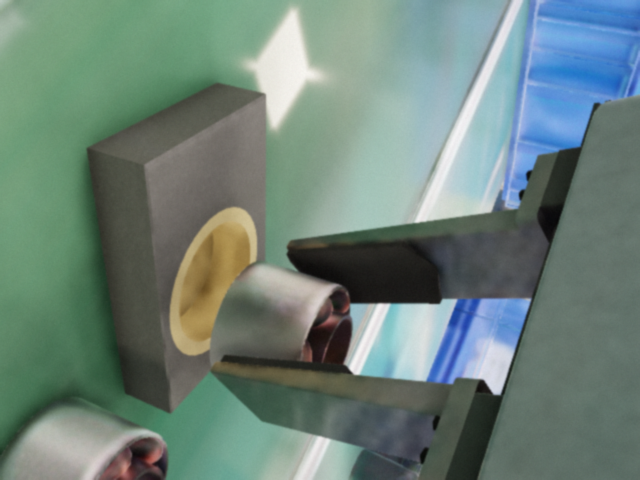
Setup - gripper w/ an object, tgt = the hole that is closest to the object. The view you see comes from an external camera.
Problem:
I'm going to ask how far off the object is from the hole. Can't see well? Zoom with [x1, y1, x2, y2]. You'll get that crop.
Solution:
[100, 150, 430, 480]
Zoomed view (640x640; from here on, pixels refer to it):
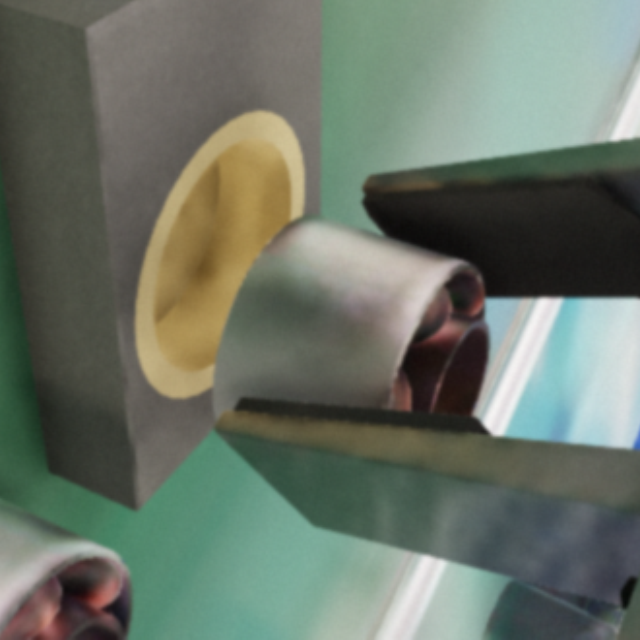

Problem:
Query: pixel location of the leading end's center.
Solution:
(279, 329)

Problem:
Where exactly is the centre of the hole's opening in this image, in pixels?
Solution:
(227, 255)

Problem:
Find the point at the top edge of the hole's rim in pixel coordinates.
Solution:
(271, 141)

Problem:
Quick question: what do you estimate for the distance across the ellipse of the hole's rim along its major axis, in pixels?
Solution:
246 px

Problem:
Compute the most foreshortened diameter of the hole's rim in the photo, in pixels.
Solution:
114 px

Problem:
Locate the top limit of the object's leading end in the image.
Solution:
(320, 215)

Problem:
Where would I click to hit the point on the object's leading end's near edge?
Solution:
(226, 312)

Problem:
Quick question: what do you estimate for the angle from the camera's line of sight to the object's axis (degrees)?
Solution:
65°

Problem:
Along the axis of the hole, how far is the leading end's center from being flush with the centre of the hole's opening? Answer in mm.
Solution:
14 mm

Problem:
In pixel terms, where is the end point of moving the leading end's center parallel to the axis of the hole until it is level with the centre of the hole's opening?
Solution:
(215, 305)
